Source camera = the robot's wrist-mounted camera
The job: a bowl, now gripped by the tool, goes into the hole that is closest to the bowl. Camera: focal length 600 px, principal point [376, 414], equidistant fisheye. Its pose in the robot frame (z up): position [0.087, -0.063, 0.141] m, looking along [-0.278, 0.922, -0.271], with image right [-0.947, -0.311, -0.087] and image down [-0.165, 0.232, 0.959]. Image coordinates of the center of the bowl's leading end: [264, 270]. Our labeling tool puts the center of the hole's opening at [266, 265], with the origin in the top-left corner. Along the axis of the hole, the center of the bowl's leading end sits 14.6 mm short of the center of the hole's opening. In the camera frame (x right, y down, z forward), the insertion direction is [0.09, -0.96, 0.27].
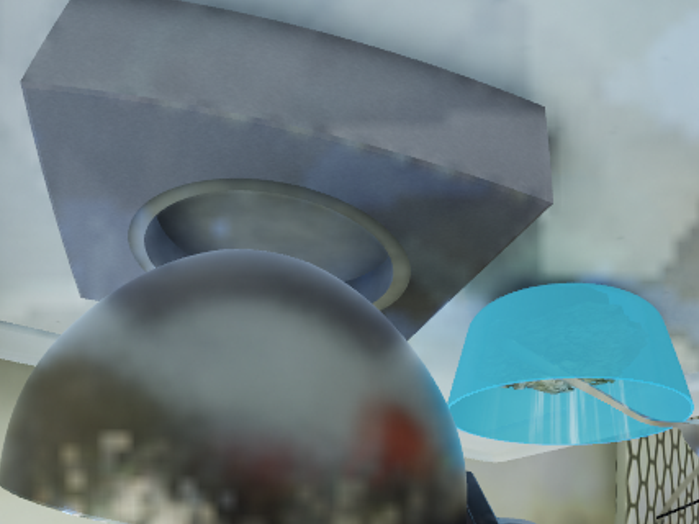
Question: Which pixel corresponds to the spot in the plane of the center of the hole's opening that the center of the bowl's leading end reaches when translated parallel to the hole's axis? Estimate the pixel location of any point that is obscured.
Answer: [273, 225]
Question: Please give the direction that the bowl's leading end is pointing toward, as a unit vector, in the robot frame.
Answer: [0.03, -0.21, -0.98]
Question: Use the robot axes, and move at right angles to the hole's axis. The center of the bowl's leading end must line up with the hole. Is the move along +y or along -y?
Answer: +y
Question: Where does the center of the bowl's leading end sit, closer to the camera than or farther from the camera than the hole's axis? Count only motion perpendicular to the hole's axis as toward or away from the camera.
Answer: closer
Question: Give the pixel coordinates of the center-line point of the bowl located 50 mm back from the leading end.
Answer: [236, 454]
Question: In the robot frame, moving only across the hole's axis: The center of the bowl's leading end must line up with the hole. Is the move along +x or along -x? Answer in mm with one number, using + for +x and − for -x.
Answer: -2
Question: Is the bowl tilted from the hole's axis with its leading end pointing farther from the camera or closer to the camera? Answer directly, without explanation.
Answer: closer
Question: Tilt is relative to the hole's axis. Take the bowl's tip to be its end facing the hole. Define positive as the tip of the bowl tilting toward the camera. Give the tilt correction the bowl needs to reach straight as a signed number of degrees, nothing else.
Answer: -12
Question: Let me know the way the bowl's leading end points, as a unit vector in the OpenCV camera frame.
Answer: [0.13, -0.99, 0.07]
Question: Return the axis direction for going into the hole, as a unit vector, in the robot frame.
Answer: [0.00, 0.00, -1.00]
